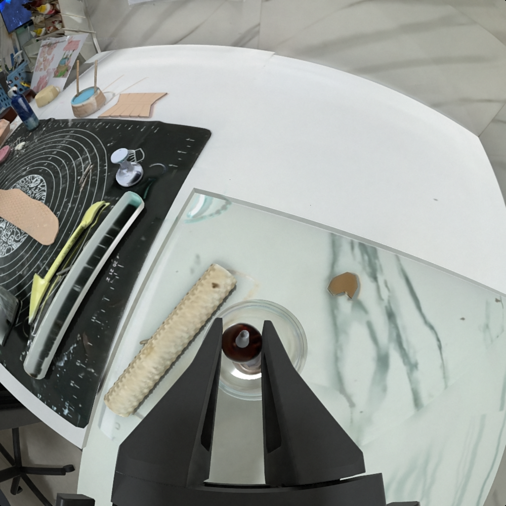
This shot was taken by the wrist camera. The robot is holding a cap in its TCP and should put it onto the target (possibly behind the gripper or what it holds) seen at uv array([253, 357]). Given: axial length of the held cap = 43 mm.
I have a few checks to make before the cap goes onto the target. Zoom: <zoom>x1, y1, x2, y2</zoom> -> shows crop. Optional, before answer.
<zoom>180, 290, 280, 390</zoom>
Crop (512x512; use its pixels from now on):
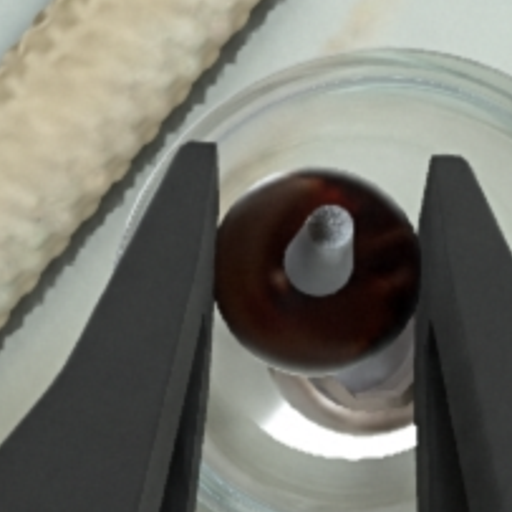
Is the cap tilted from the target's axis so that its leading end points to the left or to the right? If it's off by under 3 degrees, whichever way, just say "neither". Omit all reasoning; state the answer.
neither
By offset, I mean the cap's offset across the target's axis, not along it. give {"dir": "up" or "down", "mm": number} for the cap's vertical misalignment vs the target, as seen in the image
{"dir": "up", "mm": 7.3}
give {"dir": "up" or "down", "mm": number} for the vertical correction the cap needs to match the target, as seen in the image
{"dir": "down", "mm": 7.3}
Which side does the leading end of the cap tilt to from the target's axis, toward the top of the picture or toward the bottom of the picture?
down
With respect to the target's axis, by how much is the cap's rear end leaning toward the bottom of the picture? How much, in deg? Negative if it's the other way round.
-5
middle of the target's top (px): (374, 347)
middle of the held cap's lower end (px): (311, 282)
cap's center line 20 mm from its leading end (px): (318, 261)
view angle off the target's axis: 4 degrees
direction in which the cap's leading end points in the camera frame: [-0.08, 0.46, 0.89]
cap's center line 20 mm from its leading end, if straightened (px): (313, 279)
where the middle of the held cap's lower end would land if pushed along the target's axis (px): (310, 284)
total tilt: 5 degrees
